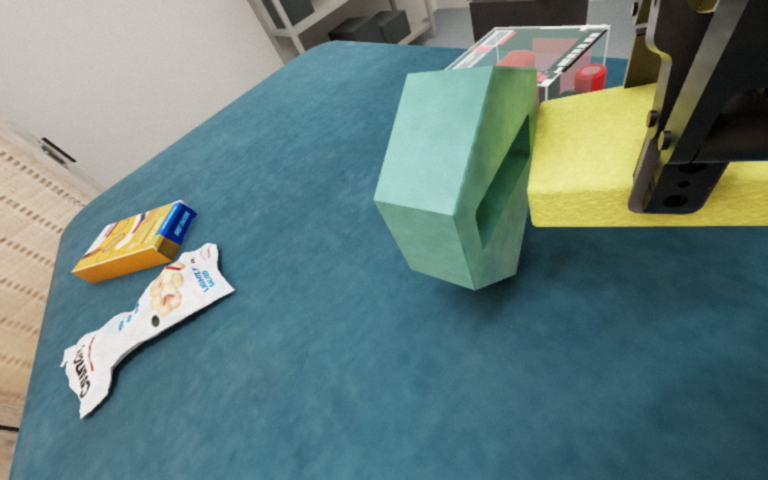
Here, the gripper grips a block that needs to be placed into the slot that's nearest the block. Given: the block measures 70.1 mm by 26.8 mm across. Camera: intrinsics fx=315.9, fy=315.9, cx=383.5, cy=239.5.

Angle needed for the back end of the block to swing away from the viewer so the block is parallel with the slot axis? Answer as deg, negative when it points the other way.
-6
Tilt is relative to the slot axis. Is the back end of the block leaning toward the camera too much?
No
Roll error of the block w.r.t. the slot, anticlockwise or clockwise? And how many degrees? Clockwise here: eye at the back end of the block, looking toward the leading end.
0°
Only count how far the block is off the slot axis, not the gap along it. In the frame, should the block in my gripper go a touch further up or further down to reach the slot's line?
down
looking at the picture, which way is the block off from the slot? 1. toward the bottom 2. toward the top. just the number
2
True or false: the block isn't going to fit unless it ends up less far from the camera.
True
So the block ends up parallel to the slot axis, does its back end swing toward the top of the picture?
no
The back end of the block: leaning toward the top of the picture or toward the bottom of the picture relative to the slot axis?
up
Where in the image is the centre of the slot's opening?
[506, 180]
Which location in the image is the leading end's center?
[535, 161]
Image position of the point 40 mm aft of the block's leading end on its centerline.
[632, 151]
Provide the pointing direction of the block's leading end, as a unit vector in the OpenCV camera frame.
[-0.85, -0.02, 0.53]
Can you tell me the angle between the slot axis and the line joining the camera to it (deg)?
73°
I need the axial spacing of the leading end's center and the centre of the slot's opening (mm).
8 mm
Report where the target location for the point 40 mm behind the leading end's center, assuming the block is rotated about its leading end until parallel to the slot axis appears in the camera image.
[629, 168]
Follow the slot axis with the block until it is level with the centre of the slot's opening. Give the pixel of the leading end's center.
[519, 160]
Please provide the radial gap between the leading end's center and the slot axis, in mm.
19 mm
